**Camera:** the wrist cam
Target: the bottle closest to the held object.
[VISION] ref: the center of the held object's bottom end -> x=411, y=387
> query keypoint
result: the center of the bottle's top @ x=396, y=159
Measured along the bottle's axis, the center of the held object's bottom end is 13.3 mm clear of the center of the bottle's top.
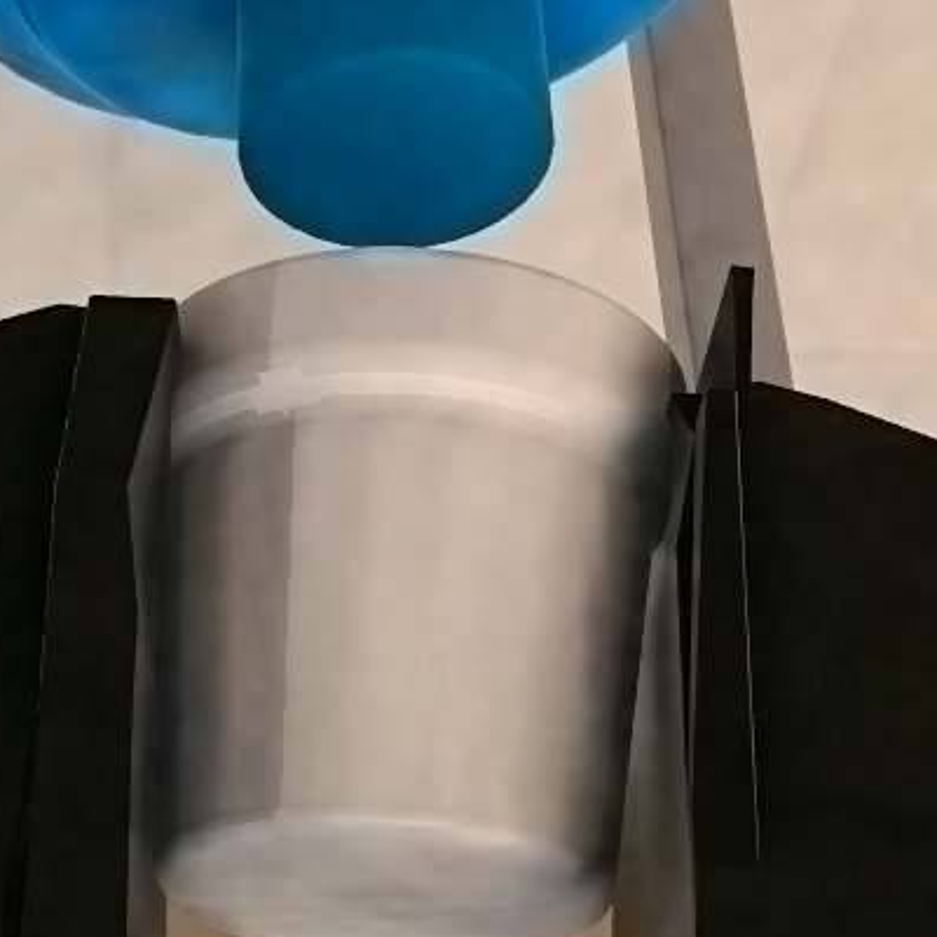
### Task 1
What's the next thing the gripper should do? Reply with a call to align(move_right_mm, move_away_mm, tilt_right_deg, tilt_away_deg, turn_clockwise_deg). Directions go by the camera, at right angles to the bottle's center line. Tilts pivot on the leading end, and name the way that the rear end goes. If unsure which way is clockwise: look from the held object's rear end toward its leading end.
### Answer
align(-0.1, -0.1, 6, -5, 0)
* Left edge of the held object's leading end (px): x=140, y=379
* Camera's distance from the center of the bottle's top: 11.8 cm
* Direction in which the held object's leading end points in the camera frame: [0.07, -0.88, 0.47]
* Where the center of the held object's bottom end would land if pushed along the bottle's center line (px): x=398, y=160
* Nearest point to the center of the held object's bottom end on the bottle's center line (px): x=410, y=386
